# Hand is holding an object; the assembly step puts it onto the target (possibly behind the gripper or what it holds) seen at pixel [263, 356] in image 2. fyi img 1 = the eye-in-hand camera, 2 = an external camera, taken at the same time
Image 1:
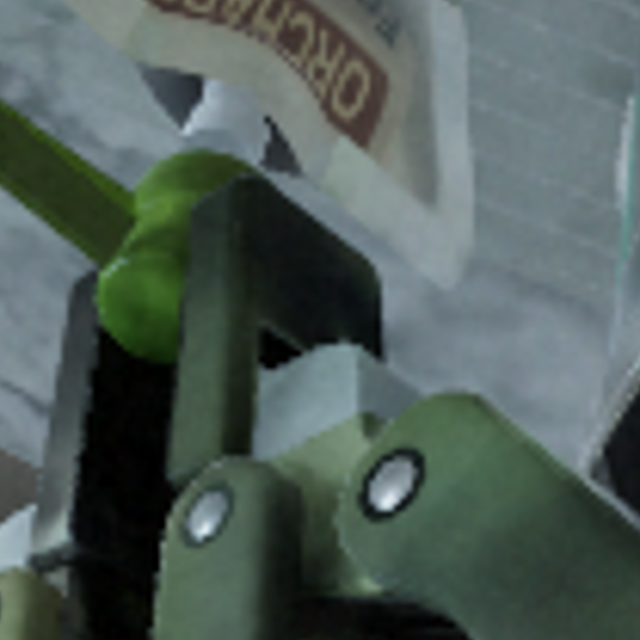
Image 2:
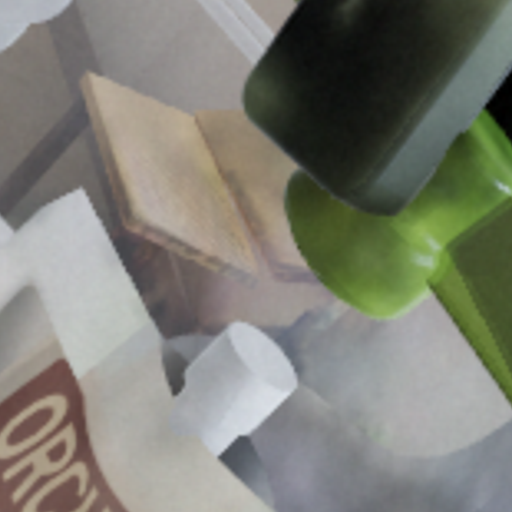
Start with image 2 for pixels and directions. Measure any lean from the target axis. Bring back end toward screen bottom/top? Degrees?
Toward screen top, 7.3°
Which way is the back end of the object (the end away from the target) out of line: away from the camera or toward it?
Toward it
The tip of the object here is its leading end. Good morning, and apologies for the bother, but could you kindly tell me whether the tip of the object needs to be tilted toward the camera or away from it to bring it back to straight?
Toward
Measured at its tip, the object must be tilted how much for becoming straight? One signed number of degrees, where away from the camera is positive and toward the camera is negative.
-5.4°
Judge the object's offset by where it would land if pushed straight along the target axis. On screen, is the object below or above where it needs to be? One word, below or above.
above
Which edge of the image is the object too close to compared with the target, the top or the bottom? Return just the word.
top
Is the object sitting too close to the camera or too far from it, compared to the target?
Too close
